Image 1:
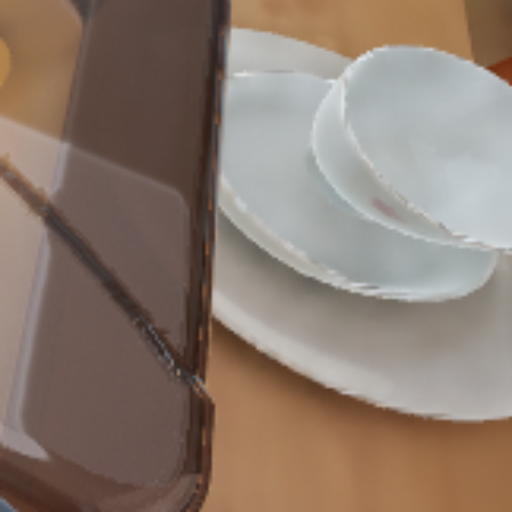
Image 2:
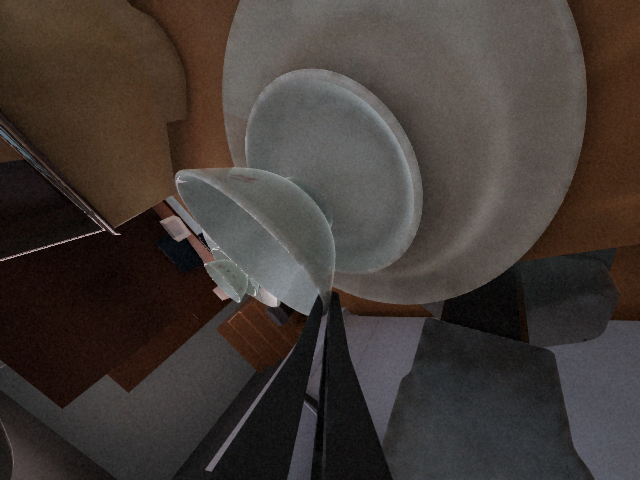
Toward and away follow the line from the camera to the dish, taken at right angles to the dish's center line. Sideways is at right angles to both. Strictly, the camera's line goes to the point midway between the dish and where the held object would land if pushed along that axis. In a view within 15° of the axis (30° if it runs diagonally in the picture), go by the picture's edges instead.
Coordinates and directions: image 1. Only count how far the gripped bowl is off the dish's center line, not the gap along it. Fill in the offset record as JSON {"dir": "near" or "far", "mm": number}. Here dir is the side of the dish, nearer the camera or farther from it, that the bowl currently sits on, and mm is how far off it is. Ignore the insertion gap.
{"dir": "near", "mm": 5}
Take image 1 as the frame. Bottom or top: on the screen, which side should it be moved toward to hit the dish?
top
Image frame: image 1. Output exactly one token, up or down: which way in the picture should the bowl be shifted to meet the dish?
up
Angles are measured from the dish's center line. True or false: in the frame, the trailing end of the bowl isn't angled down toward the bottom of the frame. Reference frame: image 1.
False
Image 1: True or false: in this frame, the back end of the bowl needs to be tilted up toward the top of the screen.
True
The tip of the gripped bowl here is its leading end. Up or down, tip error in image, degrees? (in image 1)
Up 7°
